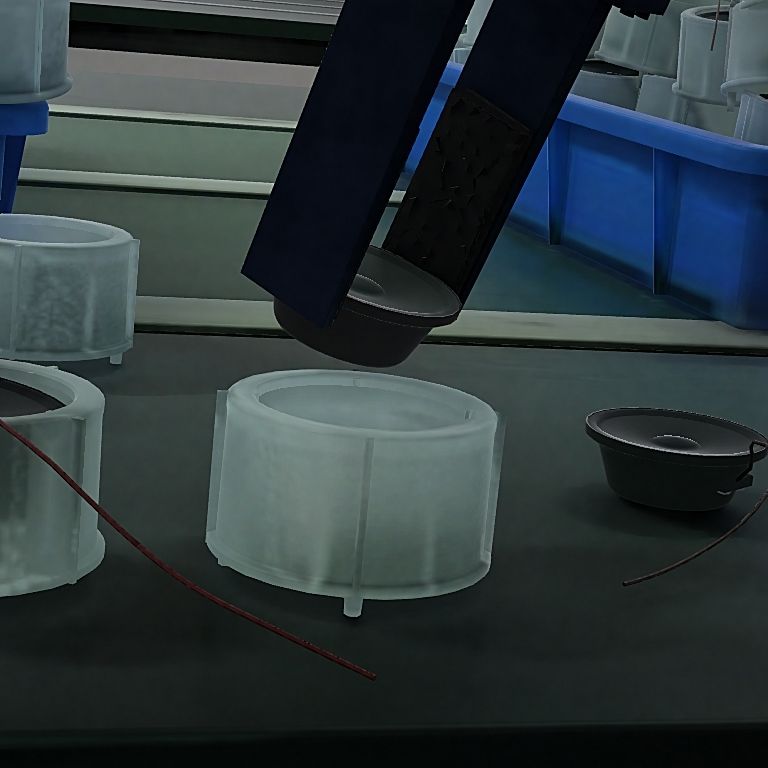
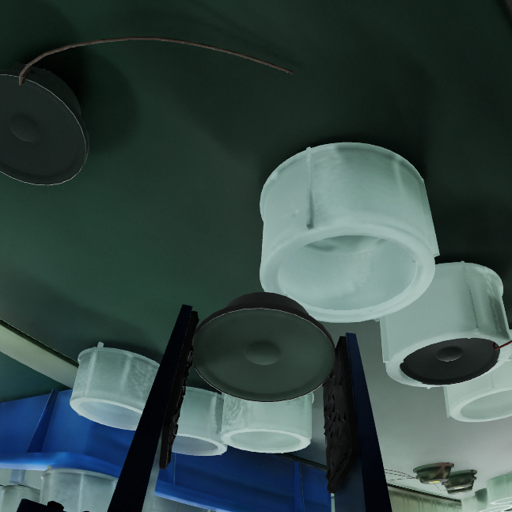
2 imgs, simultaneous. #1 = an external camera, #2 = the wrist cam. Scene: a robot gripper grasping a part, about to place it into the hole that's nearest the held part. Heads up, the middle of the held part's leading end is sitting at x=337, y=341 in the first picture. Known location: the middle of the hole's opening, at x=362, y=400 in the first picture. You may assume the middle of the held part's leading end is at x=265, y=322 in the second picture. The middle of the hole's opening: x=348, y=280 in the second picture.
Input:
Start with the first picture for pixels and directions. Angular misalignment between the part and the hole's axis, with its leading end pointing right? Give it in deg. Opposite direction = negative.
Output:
-15
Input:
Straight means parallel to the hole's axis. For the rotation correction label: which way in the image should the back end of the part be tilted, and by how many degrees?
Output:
Left, 15°
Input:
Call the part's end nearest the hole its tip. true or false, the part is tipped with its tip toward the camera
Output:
false
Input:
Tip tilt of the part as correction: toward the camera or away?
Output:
As correction, the tip should be tilted 7° toward the camera.
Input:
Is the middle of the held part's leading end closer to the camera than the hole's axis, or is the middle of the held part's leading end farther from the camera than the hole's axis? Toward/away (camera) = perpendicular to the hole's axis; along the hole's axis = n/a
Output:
farther
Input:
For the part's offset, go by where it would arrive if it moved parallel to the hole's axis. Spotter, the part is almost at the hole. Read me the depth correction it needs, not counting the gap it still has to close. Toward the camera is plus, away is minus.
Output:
+35.2 mm
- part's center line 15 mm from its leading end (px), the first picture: x=357, y=287
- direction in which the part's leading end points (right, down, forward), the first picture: [-0.34, 0.88, 0.32]
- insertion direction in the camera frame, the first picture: [-0.10, 0.97, 0.22]
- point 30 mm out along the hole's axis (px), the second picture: x=351, y=356
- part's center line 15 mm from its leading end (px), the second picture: x=263, y=350
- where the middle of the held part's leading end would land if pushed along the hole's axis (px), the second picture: x=266, y=308
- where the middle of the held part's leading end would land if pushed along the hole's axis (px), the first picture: x=334, y=364
